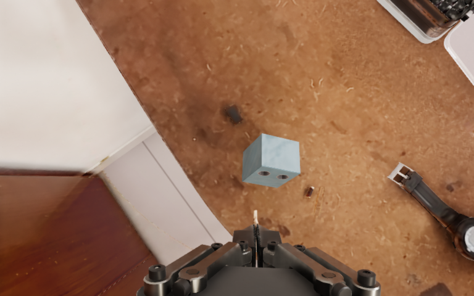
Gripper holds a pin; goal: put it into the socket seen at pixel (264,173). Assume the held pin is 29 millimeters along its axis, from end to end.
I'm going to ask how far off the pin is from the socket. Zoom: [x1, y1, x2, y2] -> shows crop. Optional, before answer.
[200, 140, 300, 240]
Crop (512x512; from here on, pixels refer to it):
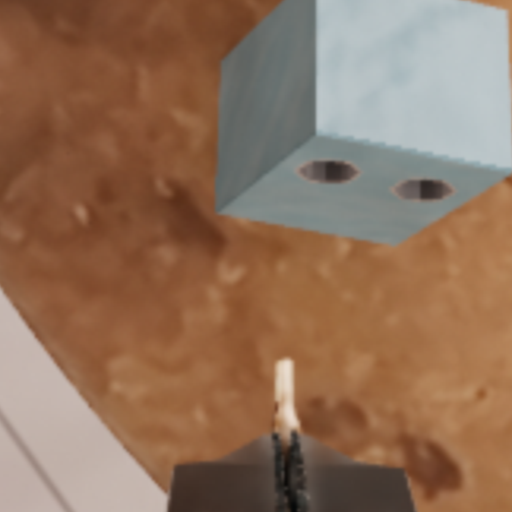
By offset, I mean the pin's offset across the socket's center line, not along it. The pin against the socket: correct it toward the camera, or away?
away
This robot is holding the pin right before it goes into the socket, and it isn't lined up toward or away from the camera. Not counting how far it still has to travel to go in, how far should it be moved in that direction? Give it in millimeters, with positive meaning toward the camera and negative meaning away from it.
-2.2 mm
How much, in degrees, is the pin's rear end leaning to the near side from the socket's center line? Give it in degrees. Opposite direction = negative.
-2
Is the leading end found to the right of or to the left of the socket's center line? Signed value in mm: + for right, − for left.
-6.0
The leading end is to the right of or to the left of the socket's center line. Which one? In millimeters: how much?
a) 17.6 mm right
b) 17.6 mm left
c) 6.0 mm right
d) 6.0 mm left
d
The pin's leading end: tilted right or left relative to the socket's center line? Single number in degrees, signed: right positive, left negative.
-1
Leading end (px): (285, 361)
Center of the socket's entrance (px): (328, 171)
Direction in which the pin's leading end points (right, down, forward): [0.03, -0.91, 0.42]
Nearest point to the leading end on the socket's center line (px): (326, 366)
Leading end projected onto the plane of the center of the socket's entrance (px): (288, 165)
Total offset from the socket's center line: 6.3 mm
